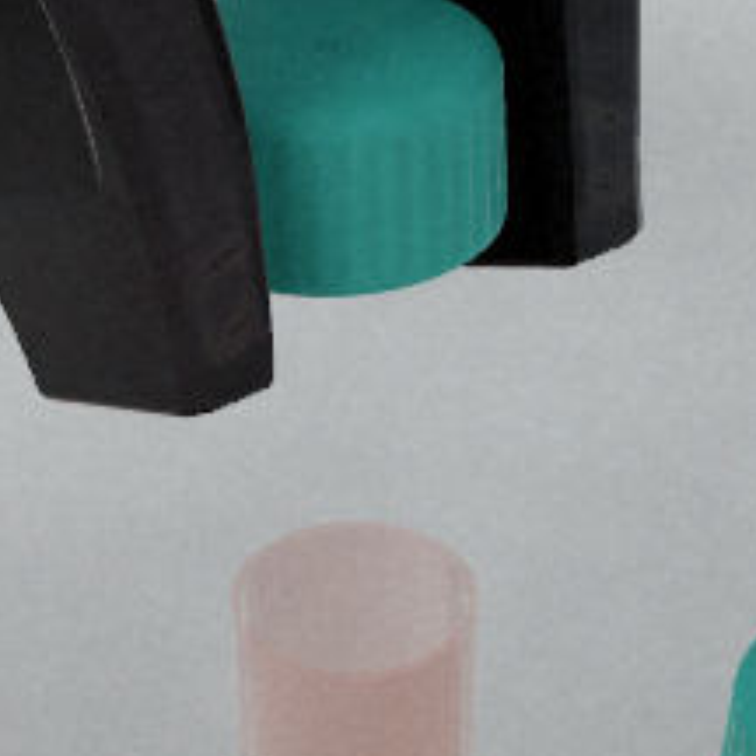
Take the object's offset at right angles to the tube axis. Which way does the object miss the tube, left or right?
left

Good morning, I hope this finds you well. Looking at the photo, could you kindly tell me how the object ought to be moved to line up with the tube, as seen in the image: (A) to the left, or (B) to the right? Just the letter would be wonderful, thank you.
B

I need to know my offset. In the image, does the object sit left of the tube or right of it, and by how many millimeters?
Left of it, 1.5 mm

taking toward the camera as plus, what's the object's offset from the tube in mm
+0.9 mm

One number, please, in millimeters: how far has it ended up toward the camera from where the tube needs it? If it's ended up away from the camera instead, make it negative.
+0.9 mm
